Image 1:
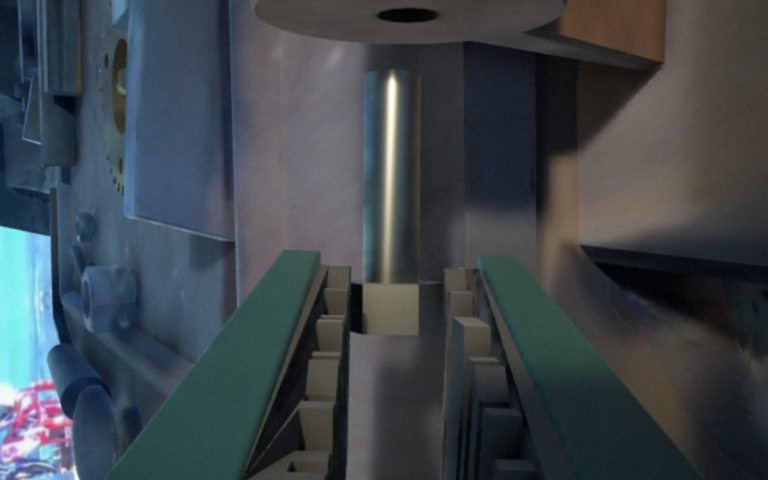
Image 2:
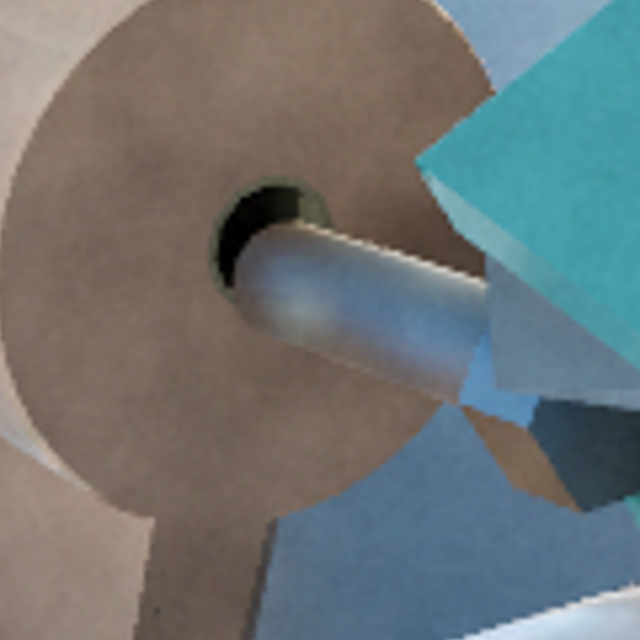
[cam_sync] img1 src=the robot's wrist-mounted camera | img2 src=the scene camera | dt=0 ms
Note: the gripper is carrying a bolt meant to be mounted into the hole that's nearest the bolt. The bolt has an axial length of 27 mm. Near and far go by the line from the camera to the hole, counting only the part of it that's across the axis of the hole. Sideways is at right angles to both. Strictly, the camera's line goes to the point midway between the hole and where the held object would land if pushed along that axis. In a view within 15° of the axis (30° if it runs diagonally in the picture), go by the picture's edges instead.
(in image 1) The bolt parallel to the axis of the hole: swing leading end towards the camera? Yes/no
yes

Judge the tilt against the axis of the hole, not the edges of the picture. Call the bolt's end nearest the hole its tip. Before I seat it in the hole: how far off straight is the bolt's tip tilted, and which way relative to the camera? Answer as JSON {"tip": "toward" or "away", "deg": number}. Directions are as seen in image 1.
{"tip": "away", "deg": 4.7}

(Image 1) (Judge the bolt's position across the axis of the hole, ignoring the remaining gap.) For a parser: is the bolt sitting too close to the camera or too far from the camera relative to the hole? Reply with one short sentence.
It is too far from the camera.

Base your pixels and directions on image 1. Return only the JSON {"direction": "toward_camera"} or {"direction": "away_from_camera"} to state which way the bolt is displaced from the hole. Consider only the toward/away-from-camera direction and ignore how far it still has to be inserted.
{"direction": "away_from_camera"}

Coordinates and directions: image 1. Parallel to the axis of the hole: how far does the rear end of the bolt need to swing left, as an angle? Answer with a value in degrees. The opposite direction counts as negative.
-0.3
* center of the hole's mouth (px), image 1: [408, 15]
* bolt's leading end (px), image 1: [392, 75]
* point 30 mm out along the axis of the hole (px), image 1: [407, 304]
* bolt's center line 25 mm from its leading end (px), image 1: [390, 310]
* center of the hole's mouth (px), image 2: [271, 244]
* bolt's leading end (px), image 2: [281, 278]
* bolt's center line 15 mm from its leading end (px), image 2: [461, 339]
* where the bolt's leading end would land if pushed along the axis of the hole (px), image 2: [224, 250]
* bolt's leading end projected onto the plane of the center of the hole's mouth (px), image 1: [392, 20]

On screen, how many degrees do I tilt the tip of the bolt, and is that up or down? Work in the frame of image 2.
4.4°, up

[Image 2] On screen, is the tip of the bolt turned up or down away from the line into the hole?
down
